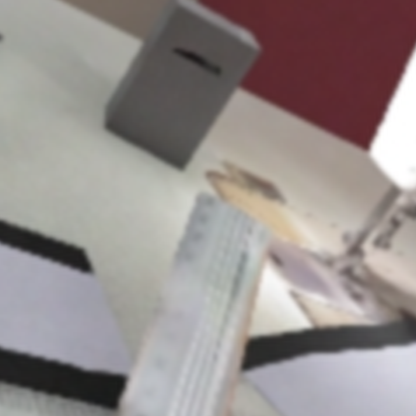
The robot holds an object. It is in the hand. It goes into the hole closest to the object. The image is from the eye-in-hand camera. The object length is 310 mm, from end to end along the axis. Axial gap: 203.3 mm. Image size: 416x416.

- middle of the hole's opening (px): [197, 59]
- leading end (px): [236, 209]
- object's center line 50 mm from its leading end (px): [207, 306]
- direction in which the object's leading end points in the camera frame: [0.32, -0.55, 0.77]
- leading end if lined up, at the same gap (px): [240, 201]
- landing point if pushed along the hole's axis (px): [194, 65]
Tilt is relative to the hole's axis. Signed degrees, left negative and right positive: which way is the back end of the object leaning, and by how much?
-16°
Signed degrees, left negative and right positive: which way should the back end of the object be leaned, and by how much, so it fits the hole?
+16°
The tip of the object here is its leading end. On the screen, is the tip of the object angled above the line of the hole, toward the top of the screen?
Yes
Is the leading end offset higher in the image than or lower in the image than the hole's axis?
lower
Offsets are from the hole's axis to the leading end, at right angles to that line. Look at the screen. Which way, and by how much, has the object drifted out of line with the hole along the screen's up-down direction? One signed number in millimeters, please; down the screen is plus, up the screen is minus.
+3 mm
